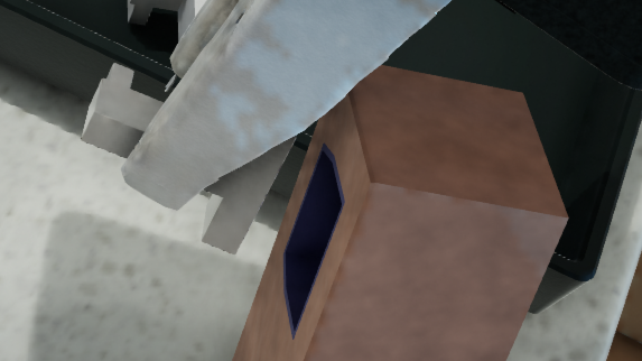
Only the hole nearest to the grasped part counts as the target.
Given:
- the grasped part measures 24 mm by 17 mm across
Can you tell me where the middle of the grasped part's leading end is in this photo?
[268, 170]
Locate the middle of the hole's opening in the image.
[310, 235]
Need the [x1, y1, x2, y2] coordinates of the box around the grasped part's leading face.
[235, 96, 299, 253]
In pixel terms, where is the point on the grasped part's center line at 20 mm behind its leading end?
[152, 123]
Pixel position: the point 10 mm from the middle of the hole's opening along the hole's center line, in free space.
[249, 224]
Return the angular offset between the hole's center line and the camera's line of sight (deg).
74°
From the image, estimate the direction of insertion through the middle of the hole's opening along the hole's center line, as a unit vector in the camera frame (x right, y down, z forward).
[0.95, 0.17, 0.25]
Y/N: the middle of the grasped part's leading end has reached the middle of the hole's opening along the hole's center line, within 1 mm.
No
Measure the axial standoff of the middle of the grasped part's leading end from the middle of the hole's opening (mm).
7.1 mm
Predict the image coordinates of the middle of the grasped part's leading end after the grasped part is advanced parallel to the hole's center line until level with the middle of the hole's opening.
[310, 178]
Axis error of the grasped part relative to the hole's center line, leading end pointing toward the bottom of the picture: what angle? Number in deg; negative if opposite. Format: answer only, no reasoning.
12
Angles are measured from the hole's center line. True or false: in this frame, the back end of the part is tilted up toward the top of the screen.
True
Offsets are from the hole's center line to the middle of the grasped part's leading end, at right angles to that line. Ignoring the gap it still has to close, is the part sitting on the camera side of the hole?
No
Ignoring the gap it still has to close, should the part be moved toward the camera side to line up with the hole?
Yes
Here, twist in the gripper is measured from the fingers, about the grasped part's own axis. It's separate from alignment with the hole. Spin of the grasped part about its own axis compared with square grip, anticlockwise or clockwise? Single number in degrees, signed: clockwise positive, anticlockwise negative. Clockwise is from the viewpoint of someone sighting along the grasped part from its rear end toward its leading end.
-1
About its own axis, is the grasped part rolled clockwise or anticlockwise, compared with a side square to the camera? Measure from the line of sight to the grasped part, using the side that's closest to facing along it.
Clockwise
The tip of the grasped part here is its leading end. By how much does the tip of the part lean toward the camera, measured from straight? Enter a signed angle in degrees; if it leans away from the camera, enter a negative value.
5°
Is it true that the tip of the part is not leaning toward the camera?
No
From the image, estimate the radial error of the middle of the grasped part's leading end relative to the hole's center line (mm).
10.7 mm
